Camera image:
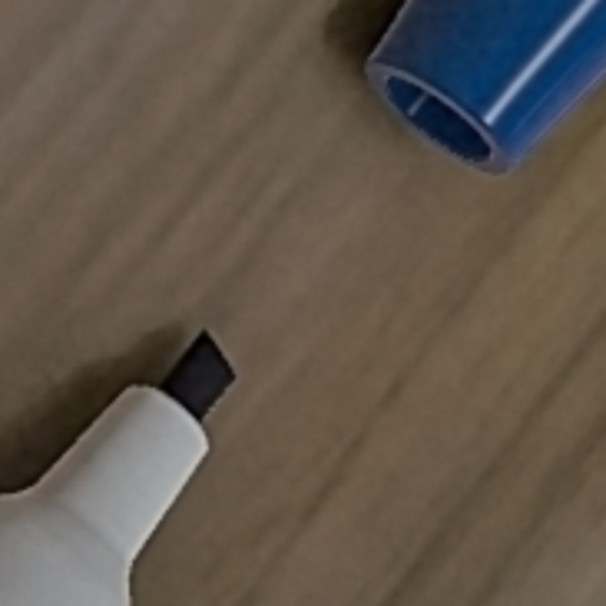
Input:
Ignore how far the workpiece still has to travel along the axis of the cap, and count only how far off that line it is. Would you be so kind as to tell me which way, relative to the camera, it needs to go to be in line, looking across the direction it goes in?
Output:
Toward the camera
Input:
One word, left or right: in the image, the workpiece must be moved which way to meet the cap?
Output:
right
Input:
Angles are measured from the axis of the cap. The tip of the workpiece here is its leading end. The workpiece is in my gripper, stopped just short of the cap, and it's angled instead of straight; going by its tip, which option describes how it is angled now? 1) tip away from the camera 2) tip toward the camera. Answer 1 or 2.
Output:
1
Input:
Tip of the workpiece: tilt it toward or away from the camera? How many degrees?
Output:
Toward, 17°
